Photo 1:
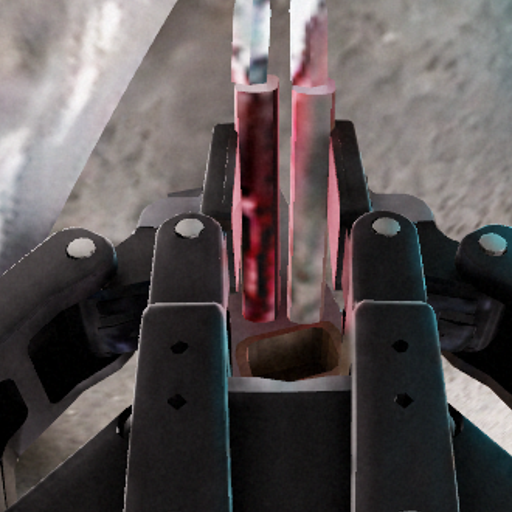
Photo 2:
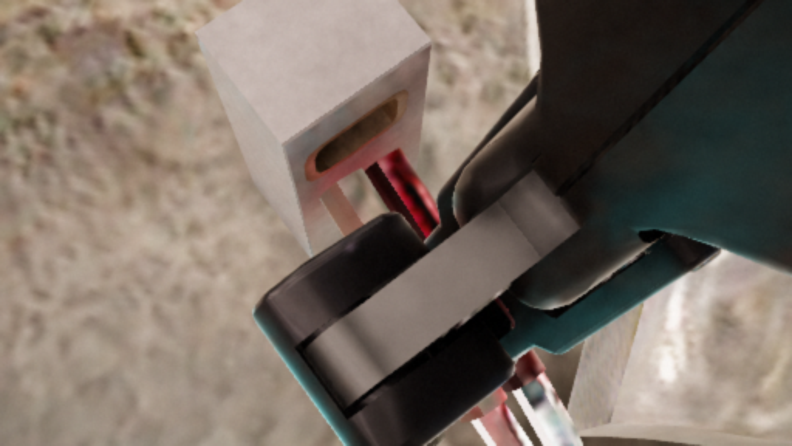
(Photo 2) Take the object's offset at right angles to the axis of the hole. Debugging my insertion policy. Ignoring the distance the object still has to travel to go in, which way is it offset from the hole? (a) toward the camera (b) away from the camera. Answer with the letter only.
b
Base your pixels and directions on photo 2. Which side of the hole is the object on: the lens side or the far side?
the far side
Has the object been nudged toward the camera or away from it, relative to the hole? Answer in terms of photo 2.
Away from it
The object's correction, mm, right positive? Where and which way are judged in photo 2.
5 mm
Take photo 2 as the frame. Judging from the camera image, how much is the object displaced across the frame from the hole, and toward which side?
5 mm toward the left
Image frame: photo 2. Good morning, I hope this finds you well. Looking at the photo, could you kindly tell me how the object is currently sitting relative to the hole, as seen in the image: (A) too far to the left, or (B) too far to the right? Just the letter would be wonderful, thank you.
A
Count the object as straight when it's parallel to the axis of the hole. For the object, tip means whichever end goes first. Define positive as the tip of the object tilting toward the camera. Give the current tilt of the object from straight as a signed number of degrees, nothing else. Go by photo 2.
10
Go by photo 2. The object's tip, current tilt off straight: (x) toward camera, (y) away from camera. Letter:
x
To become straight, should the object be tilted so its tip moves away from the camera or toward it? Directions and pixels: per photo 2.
It should be tilted so its tip moves away from the camera.
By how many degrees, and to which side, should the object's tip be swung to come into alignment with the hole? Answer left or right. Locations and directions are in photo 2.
6 degrees, left
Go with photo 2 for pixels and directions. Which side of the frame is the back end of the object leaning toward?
Left
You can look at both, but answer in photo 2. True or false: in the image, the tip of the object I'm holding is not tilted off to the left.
True
